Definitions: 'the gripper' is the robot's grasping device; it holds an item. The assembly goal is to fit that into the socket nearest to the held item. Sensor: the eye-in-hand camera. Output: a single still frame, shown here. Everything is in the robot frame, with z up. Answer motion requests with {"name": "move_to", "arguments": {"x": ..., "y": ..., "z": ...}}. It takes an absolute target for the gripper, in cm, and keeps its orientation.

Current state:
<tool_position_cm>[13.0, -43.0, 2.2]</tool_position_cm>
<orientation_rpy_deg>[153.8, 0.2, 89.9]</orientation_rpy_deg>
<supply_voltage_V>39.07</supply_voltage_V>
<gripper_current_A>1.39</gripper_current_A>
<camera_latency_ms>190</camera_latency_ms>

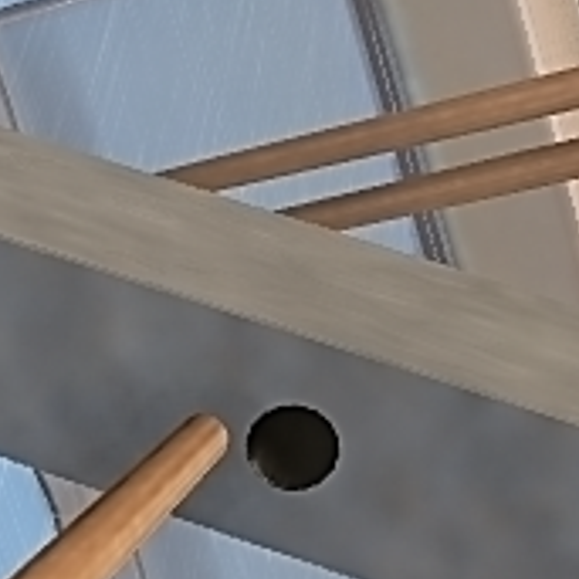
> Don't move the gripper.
{"name": "move_to", "arguments": {"x": 13.0, "y": -43.0, "z": 2.2}}
